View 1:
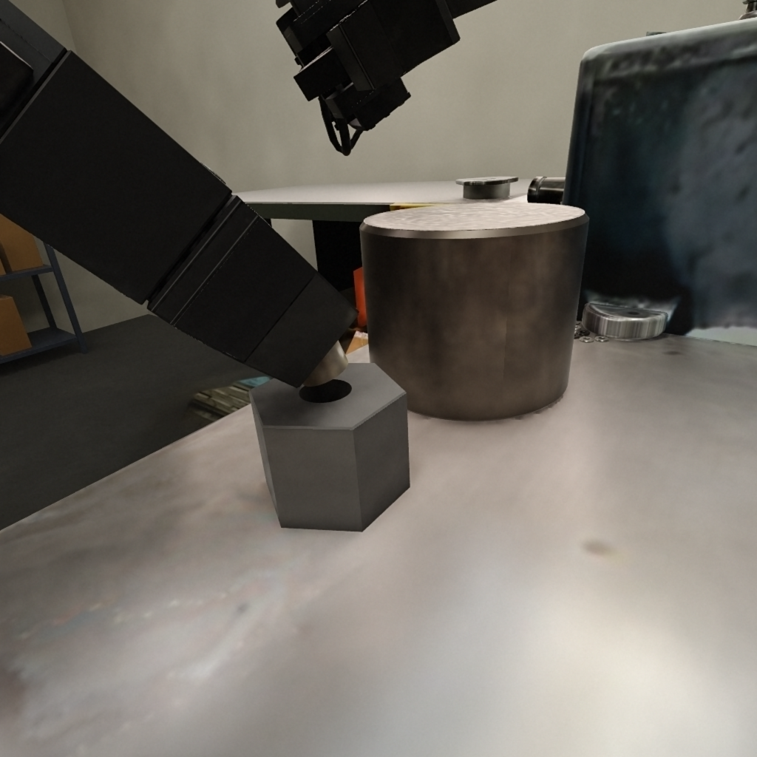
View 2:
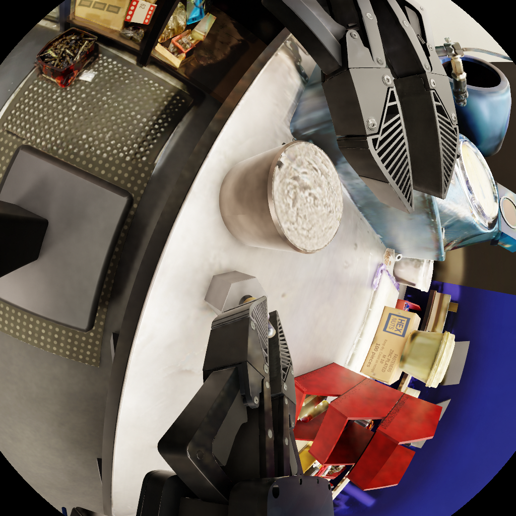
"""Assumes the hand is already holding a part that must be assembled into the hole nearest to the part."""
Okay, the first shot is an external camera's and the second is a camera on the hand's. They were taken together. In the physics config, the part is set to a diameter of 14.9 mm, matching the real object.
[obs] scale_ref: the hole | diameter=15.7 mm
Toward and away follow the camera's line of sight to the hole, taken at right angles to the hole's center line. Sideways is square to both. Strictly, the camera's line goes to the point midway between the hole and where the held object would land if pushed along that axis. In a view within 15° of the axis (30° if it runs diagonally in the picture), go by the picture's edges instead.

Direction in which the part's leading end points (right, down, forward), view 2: [-0.34, -0.27, 0.90]
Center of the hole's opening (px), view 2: (246, 303)
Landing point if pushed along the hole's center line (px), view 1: (327, 390)
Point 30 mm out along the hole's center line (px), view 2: (269, 314)
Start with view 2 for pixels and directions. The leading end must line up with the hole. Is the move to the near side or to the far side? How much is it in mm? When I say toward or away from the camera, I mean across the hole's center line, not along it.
0 mm
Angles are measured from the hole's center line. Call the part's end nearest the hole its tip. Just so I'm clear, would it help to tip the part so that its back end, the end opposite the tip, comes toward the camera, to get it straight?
No
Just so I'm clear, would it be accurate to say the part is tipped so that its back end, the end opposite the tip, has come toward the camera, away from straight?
Yes
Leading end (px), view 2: (251, 305)
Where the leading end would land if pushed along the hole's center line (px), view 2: (246, 303)
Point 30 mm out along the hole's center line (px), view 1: (313, 291)
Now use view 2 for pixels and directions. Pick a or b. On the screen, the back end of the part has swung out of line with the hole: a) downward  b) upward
a
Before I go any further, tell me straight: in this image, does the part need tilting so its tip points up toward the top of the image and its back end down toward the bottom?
No
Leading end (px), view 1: (324, 371)
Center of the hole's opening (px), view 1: (325, 390)
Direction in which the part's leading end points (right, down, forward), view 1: [0.37, 0.81, 0.46]
